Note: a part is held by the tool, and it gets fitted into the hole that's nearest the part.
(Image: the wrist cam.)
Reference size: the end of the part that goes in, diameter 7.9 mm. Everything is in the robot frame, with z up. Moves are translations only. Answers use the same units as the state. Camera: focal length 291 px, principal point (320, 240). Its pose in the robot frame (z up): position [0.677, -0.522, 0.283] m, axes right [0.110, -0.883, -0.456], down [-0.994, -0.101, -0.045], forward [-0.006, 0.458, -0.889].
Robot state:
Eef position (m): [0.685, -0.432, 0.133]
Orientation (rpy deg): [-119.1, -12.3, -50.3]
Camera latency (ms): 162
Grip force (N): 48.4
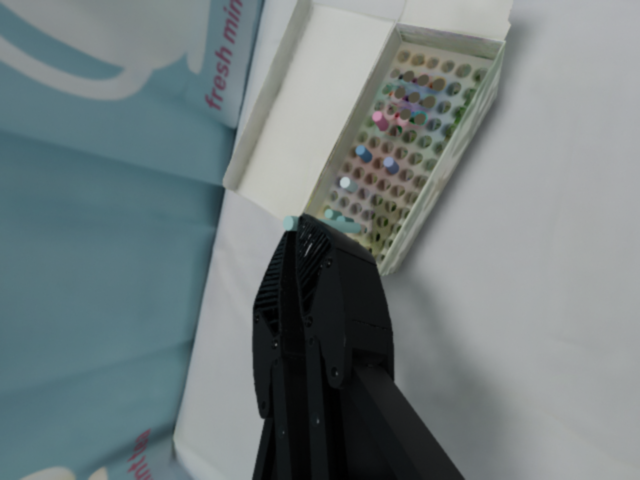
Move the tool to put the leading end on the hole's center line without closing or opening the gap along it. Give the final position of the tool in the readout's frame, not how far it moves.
[0.685, -0.428, 0.133]
